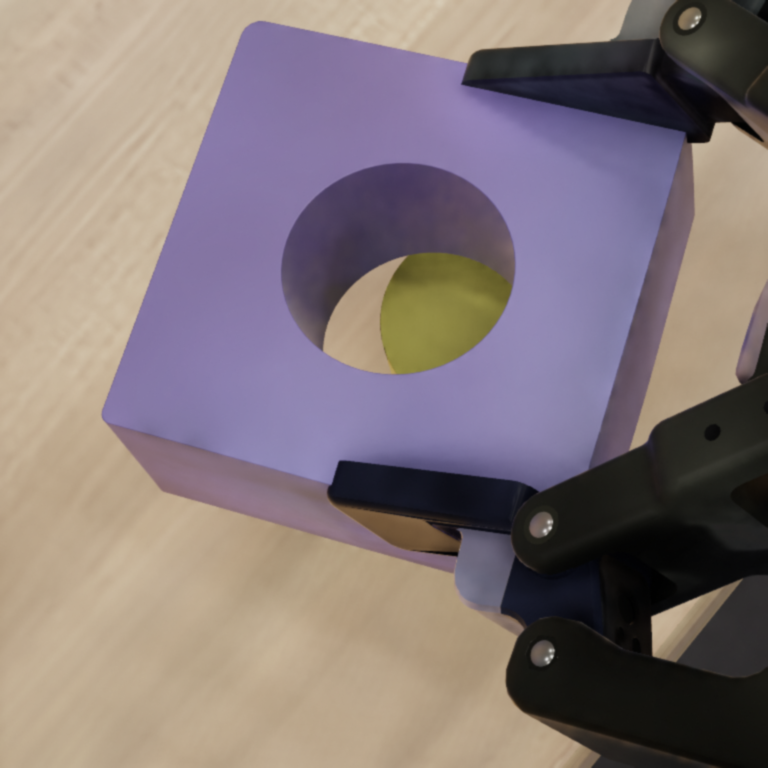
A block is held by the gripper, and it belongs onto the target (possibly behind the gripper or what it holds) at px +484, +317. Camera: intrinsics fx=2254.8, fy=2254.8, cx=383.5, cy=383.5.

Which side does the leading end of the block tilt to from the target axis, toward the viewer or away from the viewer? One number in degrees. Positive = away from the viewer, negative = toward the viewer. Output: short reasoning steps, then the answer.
If it were straight, the block would be seen about 19° from end-on
It's seen about 22° from end-on
Its top leans 22 - 19 = 3° away from the viewer, so its leading end points toward the viewer
So: -3
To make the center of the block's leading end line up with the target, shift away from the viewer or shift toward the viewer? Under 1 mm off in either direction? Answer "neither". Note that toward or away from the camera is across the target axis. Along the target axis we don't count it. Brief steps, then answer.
Leading end at (428, 350), target at (484, 317)
Gap along the axis ≈ 16.4 mm
Pushed straight on, it lands at (432, 379)
Its miss has a component of 58.0 px toward the viewer
Scale that way ≈ 5.19 px/mm
Offset = 58.0 / 5.19 = 11.2 mm
So: Away
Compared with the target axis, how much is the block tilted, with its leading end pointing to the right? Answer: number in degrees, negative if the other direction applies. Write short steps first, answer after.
Leading end at (428, 350)
30 mm back along its center line: (405, 284)
If it were straight, that would be at (422, 290)
The difference has a component of 16.1 px to the left
At about 6.17 px/mm, that's 16.1 / 6.17 = 2.6 mm
Its top leans asin(2.6 / 30) = 5° that way, so its leading end points to the right
So: 5
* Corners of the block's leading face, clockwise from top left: (290, 115), (701, 208), (582, 610), (154, 493)
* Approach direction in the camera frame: [0.06, 0.31, 0.95]
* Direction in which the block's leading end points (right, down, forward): [0.14, 0.34, 0.93]
